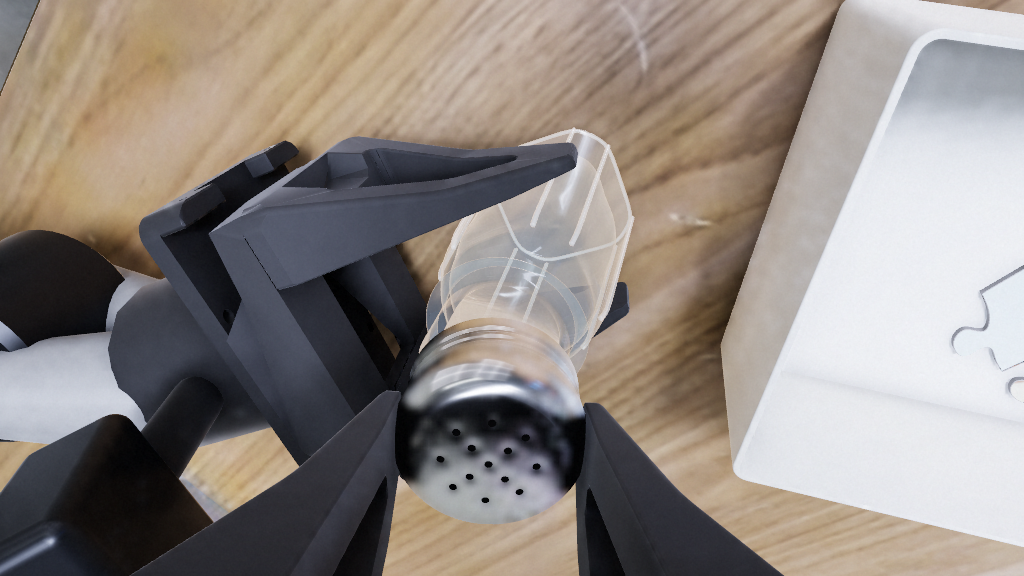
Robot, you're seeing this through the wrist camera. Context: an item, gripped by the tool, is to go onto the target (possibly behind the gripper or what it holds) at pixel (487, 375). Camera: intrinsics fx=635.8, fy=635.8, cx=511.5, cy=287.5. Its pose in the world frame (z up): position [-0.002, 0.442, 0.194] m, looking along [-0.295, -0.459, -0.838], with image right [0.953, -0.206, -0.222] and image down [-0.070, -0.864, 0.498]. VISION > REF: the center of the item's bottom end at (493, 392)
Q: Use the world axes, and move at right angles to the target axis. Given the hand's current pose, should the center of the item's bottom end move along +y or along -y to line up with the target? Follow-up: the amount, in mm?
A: 0.4 mm +y

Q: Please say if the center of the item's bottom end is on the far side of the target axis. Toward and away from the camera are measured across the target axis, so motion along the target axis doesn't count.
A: no

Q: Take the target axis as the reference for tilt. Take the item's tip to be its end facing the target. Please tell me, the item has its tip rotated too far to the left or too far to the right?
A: Too far to the left.

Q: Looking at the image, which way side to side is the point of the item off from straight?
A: Left

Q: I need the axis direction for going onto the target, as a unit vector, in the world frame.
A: [0.00, 0.00, -1.00]

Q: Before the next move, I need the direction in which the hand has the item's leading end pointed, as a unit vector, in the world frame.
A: [-0.23, -0.07, -0.97]

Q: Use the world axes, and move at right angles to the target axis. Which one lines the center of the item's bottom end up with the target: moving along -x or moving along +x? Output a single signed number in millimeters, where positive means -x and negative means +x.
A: 2.5

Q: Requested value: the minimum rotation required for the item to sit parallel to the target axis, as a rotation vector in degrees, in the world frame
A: [4, -13, 0]

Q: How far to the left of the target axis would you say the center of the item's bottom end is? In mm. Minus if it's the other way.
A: -2.3

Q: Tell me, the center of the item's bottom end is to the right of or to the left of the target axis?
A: right

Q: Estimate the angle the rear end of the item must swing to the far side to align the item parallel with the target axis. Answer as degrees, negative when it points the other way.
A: 10.1

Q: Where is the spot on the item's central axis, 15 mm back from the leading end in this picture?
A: (490, 441)

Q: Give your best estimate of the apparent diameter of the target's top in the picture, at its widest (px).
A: 148

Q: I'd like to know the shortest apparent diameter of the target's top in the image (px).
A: 111

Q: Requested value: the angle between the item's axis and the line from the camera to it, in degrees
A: 33.6

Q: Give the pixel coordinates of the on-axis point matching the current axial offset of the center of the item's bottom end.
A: (481, 391)

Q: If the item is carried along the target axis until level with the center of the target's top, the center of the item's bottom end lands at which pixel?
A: (499, 377)
